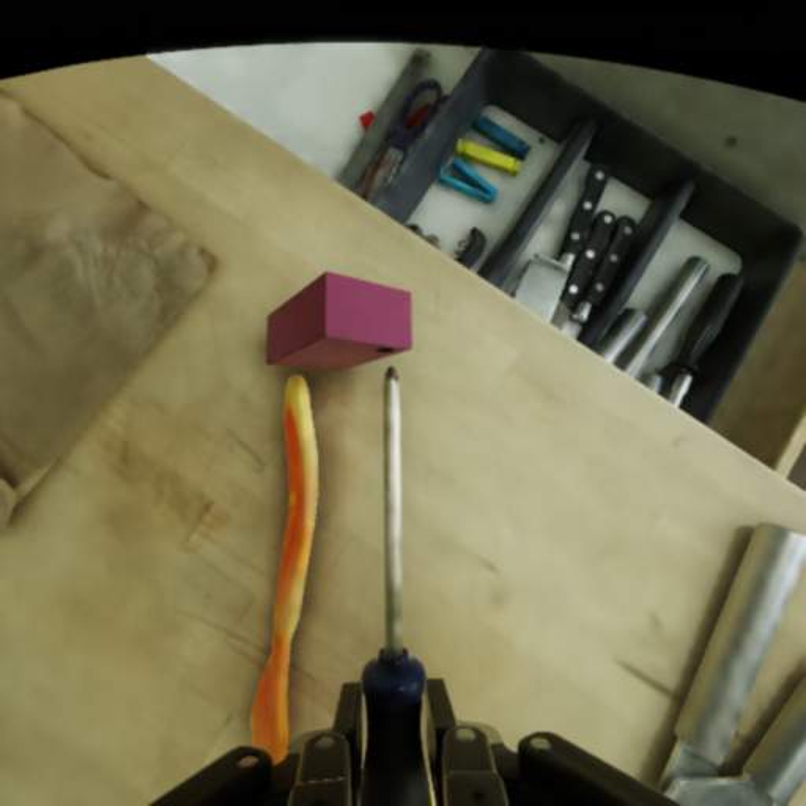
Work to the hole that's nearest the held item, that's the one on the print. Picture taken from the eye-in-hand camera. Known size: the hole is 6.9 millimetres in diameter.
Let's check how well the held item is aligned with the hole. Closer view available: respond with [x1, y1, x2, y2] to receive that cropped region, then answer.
[290, 300, 450, 460]
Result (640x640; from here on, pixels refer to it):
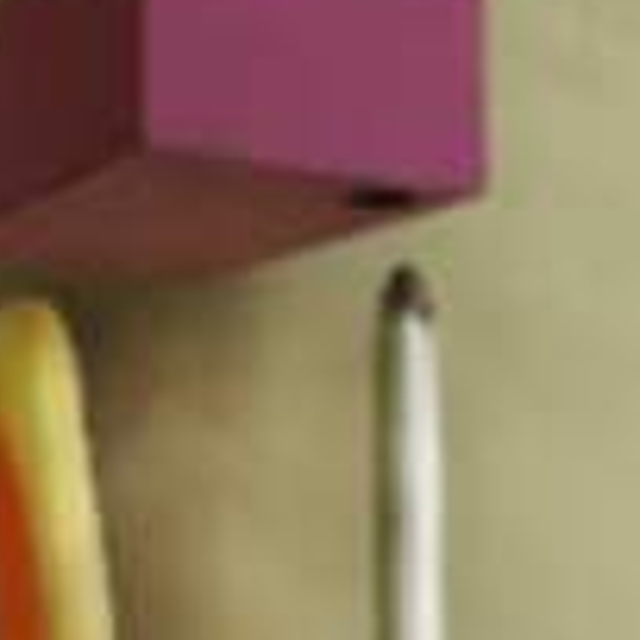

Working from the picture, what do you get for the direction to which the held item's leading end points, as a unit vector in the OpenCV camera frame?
[-0.01, -1.00, 0.09]

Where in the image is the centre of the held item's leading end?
(404, 265)

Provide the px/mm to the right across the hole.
10.9

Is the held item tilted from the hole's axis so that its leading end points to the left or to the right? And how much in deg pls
0°

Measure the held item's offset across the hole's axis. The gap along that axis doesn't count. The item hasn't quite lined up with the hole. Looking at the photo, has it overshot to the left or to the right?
It has overshot to the right.

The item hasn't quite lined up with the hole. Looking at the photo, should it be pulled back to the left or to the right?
It should be pulled back to the left.

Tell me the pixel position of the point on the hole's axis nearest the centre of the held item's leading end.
(382, 269)

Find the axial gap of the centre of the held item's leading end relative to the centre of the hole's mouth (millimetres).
6.5 mm

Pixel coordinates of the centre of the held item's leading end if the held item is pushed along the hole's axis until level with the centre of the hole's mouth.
(404, 194)

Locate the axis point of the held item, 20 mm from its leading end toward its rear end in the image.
(407, 489)

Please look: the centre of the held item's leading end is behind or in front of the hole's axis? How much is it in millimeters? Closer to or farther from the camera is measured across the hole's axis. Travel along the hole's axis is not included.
Can't tell exactly from this view: probably between 10.0 mm in front and 2.0 mm behind. I'd look again from closer, or from another side.

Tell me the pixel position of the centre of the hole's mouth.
(381, 199)
